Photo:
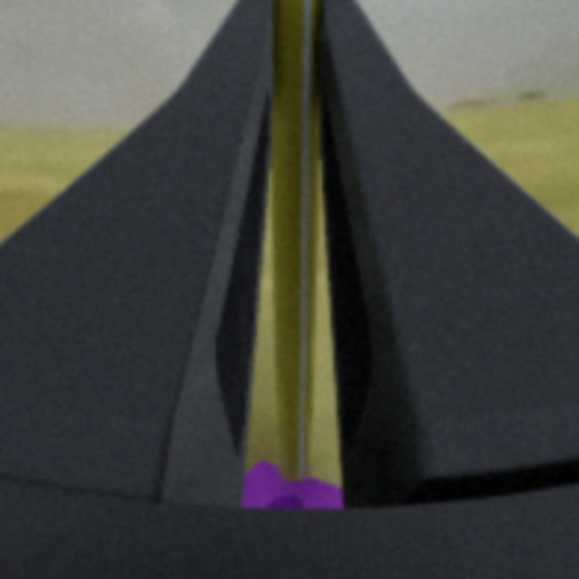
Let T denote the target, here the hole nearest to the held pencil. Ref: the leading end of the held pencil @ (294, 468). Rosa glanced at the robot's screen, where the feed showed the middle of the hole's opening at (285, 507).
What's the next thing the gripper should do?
Tilt the held pencil's back end 4.2° left and 16.5° farther from the camera, pivoting on its leading end. Shift the held pencil 4 mm left. Then push it straight in.
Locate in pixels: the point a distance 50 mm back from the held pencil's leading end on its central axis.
(294, 349)
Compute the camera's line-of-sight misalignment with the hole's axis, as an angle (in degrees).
42.8°
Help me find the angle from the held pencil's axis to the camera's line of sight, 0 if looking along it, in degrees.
29.4°
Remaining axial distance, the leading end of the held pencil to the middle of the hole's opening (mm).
14 mm
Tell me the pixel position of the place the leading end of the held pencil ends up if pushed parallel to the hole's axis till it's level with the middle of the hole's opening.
(300, 504)
